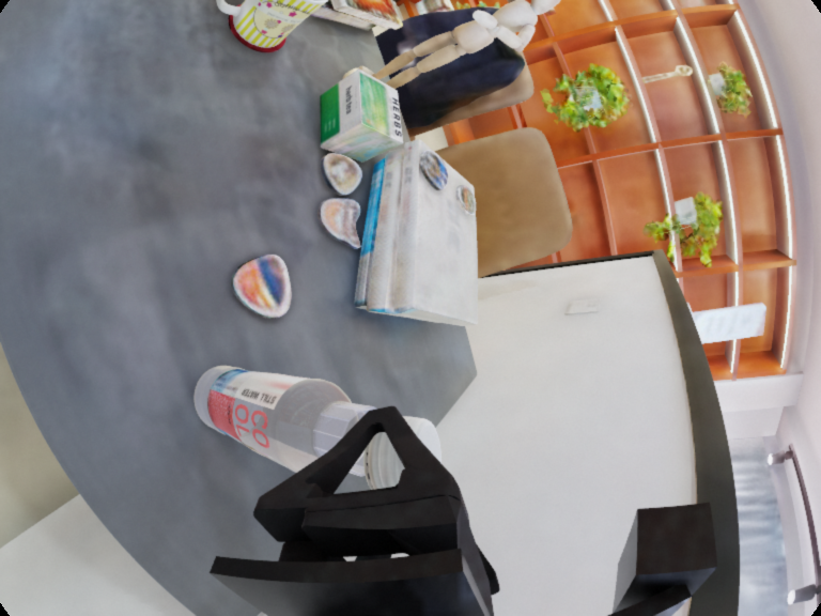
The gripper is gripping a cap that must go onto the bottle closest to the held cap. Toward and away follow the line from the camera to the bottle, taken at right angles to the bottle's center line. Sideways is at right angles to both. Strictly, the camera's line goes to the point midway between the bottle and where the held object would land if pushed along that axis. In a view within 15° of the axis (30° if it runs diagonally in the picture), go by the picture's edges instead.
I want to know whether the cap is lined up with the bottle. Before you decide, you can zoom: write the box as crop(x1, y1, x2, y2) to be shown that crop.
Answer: crop(340, 380, 520, 560)
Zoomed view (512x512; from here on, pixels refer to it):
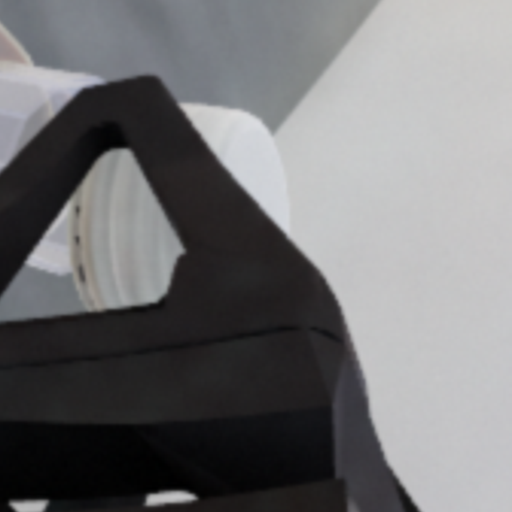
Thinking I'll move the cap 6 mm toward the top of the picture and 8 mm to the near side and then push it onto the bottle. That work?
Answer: No. Tilt the cap's rear end 11 degrees toward the bottom of the picture and 13 degrees to the near side, pivoting on its leading end. Then make that move, and guide it straight on.
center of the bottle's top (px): (78, 176)
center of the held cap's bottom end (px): (122, 223)
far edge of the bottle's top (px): (142, 193)
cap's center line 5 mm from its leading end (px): (148, 224)
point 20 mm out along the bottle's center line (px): (167, 196)
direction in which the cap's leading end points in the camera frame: [-0.92, 0.16, 0.36]
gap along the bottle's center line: 6 mm
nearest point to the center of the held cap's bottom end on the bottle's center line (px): (102, 181)
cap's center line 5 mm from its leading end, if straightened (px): (143, 228)
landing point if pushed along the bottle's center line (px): (98, 217)
